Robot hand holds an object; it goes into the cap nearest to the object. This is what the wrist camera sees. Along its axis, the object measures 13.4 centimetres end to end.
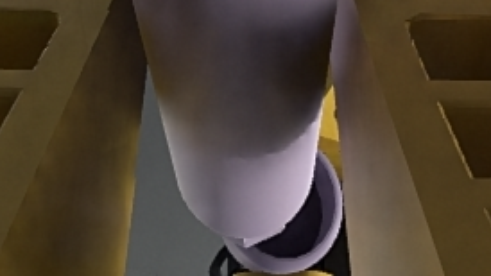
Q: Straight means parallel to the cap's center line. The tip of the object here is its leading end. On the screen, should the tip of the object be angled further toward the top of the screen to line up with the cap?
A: Yes

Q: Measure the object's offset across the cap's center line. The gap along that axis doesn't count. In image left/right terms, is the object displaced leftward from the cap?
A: Yes

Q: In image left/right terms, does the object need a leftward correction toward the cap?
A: No

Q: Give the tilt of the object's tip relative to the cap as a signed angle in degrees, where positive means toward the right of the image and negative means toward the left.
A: +7.2°

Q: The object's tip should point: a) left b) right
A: a
